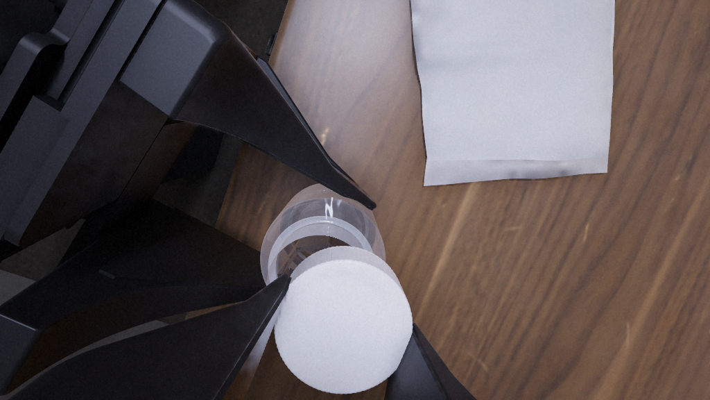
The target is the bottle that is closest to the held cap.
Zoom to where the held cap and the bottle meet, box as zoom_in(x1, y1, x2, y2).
zoom_in(220, 200, 420, 400)
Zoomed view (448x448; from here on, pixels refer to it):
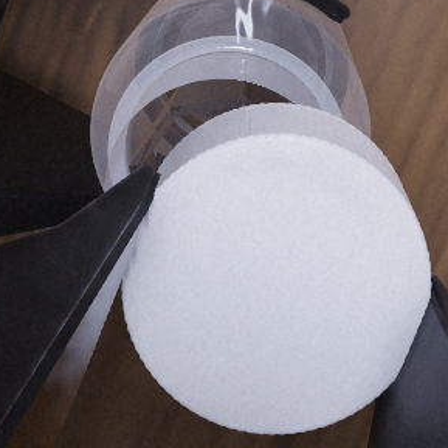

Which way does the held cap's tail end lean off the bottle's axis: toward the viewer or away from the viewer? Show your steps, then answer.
If it were straight, the held cap would be seen about 23° from end-on
It's seen about 19° from end-on
Its tail end leans 23 - 19 = 4° toward the viewer, so its leading end points away from the viewer
So: Toward

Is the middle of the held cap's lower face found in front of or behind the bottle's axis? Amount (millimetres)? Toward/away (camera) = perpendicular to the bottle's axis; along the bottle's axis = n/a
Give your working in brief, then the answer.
Leading end at x=276, y=236, bottle at x=223, y=187
Gap along the axis ≈ 3.5 mm
Pushed straight on, it lands at x=275, y=226
Its miss has a component of 36.2 px away from the viewer
Scale that way ≈ 6.88 px/mm
Offset = 36.2 / 6.88 = 5.3 mm
So: 5.3 mm behind
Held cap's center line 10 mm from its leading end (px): x=276, y=263
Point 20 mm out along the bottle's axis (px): x=214, y=246
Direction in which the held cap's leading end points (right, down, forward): [-0.03, -0.10, 0.99]
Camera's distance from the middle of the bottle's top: 13.8 cm
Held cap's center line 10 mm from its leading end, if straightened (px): x=276, y=268
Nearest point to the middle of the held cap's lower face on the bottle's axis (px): x=222, y=196
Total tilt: 4°
